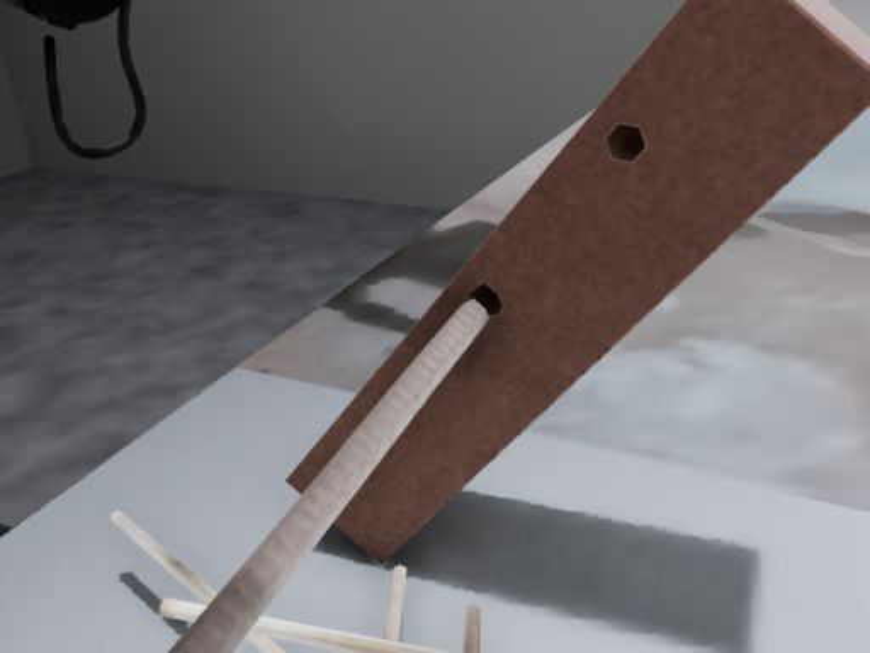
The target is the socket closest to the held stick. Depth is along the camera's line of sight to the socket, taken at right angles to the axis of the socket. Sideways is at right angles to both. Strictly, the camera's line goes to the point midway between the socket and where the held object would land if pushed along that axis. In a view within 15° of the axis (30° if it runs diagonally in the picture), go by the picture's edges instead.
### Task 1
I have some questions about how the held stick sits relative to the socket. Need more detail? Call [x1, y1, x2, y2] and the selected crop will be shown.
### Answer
[380, 210, 550, 380]
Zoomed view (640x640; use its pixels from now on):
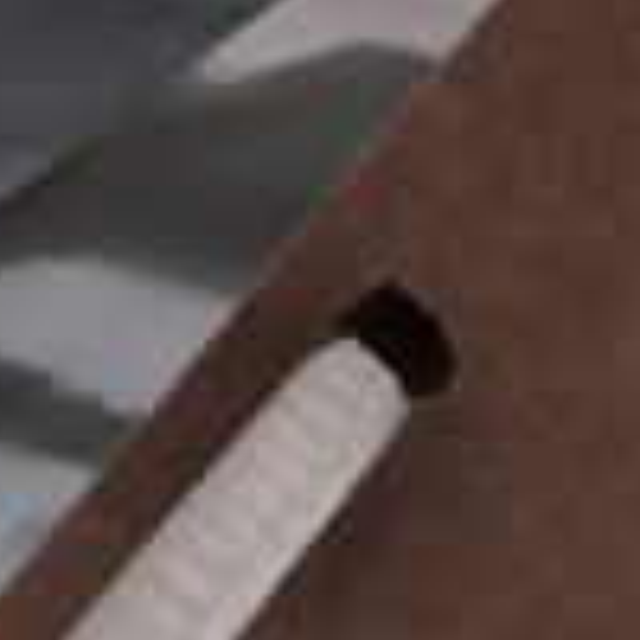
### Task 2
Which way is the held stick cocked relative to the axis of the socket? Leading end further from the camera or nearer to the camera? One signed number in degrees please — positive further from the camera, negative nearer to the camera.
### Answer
0
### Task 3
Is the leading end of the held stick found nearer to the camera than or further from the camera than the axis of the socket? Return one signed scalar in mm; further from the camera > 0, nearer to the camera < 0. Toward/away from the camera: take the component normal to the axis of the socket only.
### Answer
3.1
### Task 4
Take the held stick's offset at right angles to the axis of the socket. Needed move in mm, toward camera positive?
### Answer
3.1 mm
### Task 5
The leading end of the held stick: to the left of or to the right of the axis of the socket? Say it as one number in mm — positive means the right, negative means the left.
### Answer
-0.1
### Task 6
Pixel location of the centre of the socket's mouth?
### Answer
[389, 351]
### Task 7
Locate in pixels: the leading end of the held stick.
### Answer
[348, 399]
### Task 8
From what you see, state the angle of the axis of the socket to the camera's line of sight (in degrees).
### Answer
31°
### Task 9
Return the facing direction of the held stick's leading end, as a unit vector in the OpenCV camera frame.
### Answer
[0.38, -0.42, 0.82]
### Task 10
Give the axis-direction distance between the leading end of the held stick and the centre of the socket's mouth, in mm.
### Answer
1.7 mm
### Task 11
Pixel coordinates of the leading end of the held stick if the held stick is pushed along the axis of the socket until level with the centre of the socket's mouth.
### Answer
[359, 386]
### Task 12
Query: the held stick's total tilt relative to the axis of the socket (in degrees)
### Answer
0°
